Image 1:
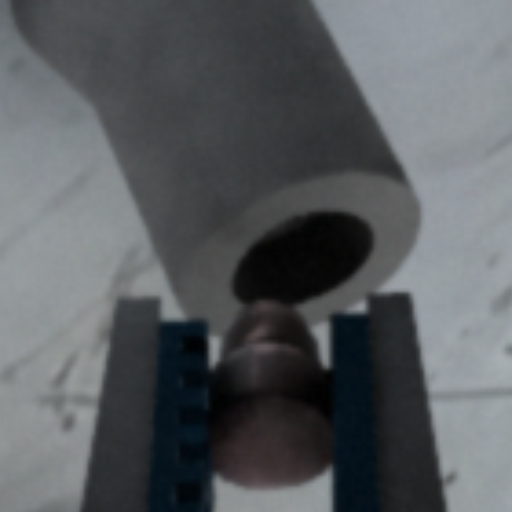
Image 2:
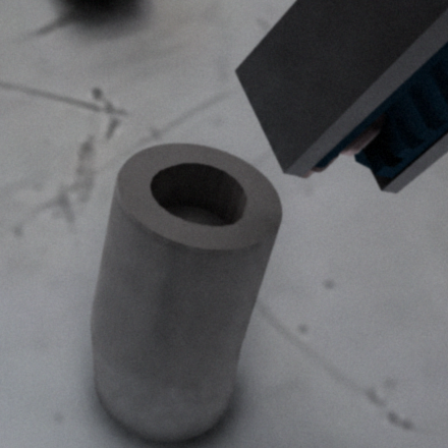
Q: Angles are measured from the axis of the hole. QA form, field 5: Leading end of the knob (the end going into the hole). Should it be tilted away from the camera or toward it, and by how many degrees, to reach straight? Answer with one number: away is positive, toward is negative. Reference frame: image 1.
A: -21°
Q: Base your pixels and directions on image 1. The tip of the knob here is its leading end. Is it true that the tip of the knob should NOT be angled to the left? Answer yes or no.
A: no
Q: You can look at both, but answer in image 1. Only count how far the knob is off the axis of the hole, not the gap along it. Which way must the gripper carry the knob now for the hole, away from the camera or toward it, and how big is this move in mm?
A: Away from the camera, 10 mm.
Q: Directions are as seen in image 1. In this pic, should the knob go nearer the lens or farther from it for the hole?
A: Farther
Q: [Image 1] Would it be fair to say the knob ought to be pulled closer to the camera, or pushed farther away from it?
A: pushed
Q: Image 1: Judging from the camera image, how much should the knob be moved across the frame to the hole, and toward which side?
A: 5 mm toward the right
